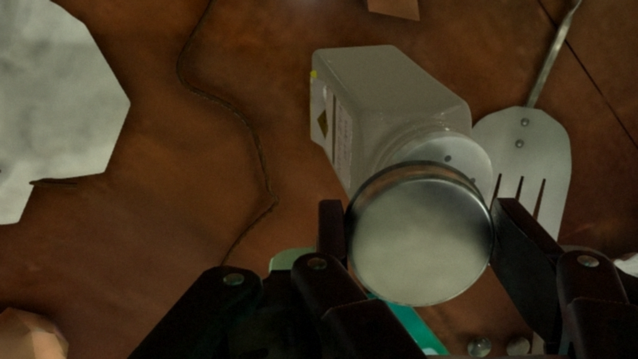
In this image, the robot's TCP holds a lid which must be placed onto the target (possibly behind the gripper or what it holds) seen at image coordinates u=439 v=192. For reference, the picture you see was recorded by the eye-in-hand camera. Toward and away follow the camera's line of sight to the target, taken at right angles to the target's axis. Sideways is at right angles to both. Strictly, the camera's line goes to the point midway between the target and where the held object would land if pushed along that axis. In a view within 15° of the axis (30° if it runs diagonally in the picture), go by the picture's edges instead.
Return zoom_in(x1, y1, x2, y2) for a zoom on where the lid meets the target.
zoom_in(300, 69, 590, 359)
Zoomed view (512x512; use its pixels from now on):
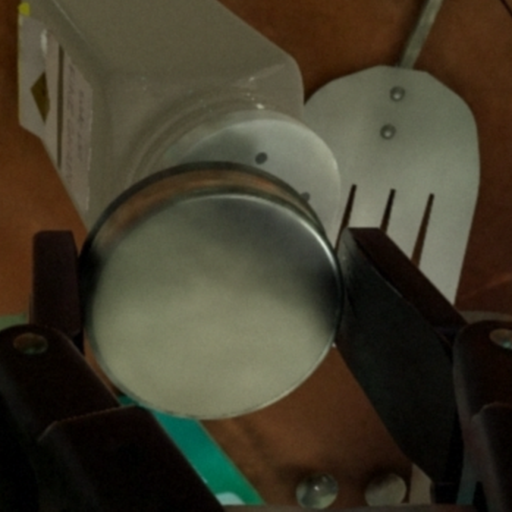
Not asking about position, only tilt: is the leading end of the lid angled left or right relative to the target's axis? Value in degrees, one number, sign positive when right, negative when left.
6
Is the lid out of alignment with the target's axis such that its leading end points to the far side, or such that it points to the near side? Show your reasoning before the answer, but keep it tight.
If it were straight, the lid would be seen about 41° from end-on
It's seen about 28° from end-on
Its back end leans 41 - 28 = 13° to the near side, so its leading end points to the far side
So: far side
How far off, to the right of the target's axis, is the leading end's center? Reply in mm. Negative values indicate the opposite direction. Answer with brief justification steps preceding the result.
Leading end at [202, 280], target at [245, 217]
Gap along the axis ≈ 11.3 mm
Pushed straight on, it lands at [179, 246]
Its miss has a component of 70.6 px left
Scale that way ≈ 5.47 px/mm
Offset = 70.6 / 5.47 = 12.9 mm
So: -12.9
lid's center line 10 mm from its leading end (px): [213, 308]
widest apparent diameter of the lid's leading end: 259 px
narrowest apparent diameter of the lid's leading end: 227 px
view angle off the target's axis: 40°
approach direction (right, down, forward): [-0.23, -0.47, 0.85]
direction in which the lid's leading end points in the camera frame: [-0.01, -0.36, 0.93]
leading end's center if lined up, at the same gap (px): [272, 249]
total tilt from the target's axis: 15°
